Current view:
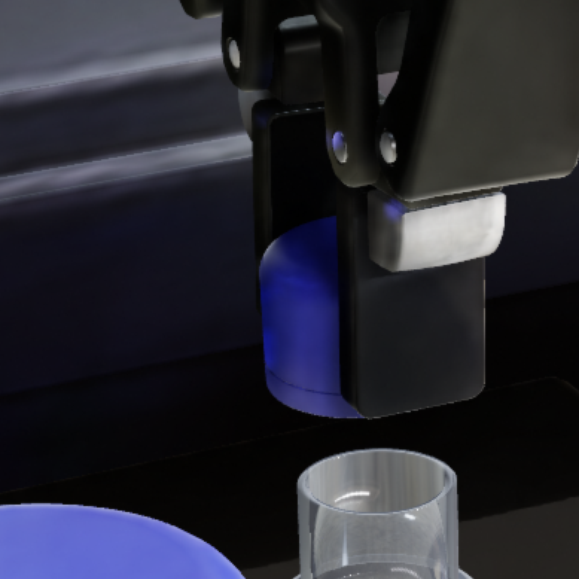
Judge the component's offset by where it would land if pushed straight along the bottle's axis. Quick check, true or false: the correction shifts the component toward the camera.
False
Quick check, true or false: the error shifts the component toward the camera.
True
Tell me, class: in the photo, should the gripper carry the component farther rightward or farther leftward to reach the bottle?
It should carry it farther rightward.
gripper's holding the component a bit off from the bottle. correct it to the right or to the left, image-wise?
to the right
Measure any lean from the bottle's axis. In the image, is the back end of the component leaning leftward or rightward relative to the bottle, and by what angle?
Leftward, 2°
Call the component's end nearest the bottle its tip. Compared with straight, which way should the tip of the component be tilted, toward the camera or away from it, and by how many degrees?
Toward the camera, 2°
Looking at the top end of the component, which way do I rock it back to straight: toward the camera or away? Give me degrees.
Away from the camera, 2°
